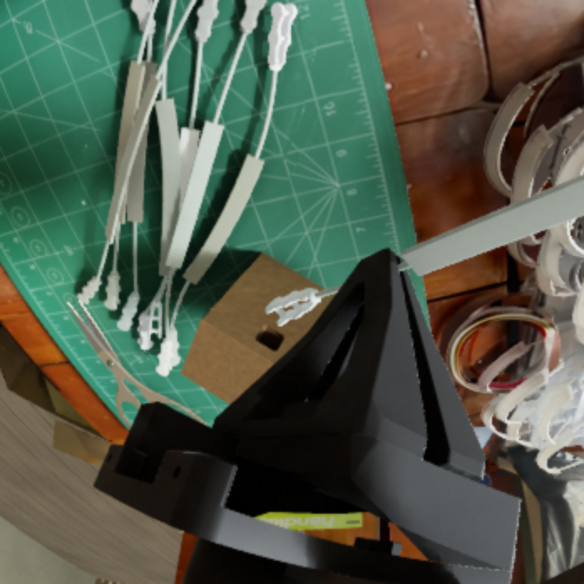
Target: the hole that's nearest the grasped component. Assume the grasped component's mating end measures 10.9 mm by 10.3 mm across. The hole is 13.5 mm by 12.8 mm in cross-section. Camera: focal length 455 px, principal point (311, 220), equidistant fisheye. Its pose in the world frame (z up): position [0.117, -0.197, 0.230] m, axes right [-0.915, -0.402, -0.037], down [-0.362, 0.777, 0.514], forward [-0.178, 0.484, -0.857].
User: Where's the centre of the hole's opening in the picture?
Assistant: (270, 337)

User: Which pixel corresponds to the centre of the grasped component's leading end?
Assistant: (275, 313)

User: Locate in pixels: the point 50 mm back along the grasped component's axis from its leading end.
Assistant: (344, 286)

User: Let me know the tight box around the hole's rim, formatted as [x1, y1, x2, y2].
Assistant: [253, 323, 285, 352]

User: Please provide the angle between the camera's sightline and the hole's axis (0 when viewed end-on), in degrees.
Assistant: 46 degrees

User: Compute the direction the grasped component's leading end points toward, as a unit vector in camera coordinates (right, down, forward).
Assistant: [-0.56, 0.35, 0.75]

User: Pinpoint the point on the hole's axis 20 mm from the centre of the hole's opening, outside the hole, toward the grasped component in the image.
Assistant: (284, 311)

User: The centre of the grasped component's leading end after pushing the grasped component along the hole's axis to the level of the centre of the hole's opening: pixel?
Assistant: (257, 345)

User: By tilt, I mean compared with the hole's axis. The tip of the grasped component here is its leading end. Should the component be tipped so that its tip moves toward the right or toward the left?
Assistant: Its tip should move toward the right.

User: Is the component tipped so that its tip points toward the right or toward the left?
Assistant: Its tip points toward the left.

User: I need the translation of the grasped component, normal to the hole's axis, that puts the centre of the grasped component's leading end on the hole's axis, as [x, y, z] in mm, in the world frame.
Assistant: [-5.5, 0.0, -7.5]

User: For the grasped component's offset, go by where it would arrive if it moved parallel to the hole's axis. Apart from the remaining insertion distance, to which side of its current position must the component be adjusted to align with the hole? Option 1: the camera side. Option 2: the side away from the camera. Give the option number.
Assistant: 2

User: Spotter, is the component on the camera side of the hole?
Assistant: Yes

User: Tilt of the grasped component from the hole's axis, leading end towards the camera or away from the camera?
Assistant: Away

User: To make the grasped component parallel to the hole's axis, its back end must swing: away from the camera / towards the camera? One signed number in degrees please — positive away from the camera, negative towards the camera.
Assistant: 23

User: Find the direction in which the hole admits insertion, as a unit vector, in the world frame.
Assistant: [0.00, 1.00, 0.00]

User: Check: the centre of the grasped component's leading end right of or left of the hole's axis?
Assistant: Left

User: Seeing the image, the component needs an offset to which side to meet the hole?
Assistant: The right

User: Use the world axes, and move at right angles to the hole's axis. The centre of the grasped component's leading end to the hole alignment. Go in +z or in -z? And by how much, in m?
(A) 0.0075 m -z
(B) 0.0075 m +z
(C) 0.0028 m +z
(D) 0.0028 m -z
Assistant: A

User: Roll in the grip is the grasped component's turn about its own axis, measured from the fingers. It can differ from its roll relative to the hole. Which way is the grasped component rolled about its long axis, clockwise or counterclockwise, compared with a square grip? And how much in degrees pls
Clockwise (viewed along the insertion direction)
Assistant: Clockwise, 18 degrees
